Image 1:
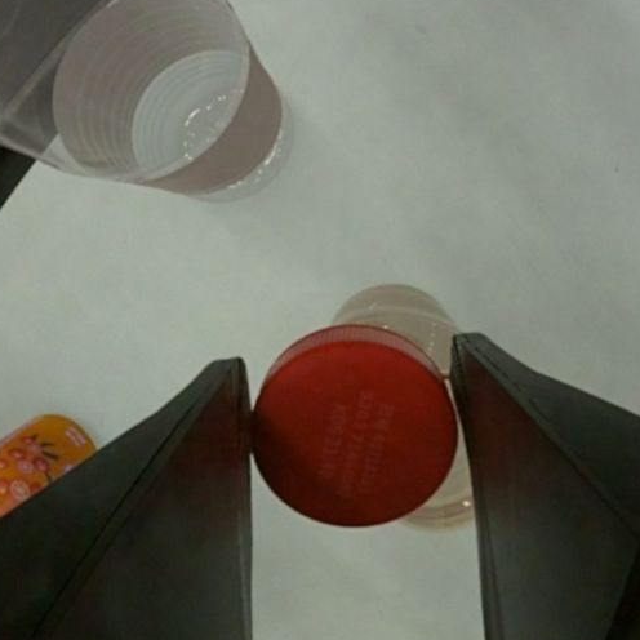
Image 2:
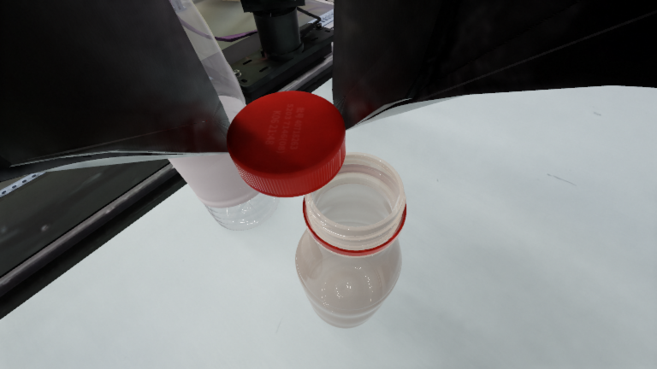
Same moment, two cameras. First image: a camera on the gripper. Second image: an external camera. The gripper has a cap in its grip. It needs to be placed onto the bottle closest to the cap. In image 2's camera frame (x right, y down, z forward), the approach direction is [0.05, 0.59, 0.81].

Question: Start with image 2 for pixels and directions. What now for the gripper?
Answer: Swing the cap's tail end 3° away from the camera, pivoting on its leading end. Move the cap 22 mm right and 15 mm towards the camera. Then push it straight on.
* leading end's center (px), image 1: (354, 419)
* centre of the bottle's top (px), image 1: (444, 473)
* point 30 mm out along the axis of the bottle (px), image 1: (470, 549)
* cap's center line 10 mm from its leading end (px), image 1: (354, 441)
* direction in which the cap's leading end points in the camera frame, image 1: [-0.07, -0.32, 0.95]
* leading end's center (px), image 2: (291, 150)
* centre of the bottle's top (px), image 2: (354, 186)
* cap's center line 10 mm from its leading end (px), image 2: (286, 131)
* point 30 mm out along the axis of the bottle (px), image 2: (359, 119)
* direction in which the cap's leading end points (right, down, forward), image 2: [0.04, 0.54, 0.84]
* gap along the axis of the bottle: 6 mm
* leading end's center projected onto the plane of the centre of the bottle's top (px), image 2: (293, 161)
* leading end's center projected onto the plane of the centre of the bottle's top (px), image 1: (354, 408)
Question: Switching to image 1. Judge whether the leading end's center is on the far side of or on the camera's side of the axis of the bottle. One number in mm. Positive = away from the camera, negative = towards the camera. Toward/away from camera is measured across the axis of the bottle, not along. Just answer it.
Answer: -20
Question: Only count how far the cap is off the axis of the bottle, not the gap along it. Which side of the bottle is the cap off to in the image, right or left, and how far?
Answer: Left, 17 mm
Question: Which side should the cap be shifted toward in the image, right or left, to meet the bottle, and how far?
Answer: Right, 17 mm
